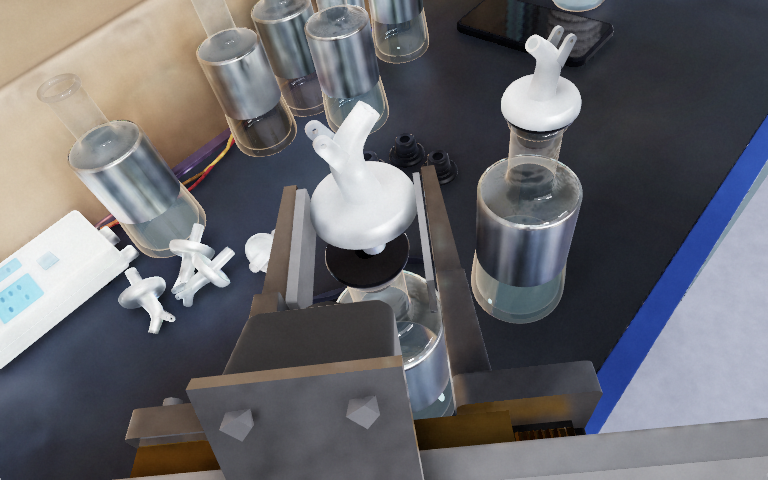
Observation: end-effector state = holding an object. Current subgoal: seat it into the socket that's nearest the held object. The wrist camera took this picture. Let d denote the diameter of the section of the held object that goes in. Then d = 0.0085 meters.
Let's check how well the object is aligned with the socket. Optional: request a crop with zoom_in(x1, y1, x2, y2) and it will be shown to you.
zoom_in(320, 160, 480, 320)
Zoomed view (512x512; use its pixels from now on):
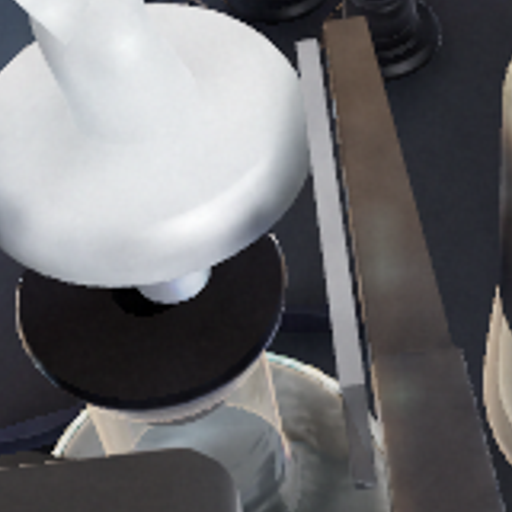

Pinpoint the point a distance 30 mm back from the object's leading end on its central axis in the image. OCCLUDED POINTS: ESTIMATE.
(121, 75)

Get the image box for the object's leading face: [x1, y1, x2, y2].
[135, 247, 210, 305]

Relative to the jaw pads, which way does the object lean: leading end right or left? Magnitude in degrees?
Left, 0.1°

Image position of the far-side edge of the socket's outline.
(140, 255)

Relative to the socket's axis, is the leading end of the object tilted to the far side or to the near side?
Near side

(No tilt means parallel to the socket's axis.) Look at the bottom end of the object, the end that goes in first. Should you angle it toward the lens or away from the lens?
away

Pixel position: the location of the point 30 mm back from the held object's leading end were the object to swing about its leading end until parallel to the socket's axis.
(121, 90)

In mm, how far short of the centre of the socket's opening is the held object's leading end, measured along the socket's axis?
13 mm

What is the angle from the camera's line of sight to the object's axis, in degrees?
41.5°

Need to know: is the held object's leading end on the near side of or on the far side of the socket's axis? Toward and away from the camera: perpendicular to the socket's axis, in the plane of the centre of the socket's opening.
Near side

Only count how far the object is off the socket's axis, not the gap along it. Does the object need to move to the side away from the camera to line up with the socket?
Yes

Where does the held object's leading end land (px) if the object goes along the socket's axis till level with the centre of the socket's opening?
(191, 341)

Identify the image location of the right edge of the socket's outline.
(186, 274)

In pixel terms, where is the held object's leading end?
(173, 276)

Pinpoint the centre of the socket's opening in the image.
(148, 284)

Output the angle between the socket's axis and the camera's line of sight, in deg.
37.6°
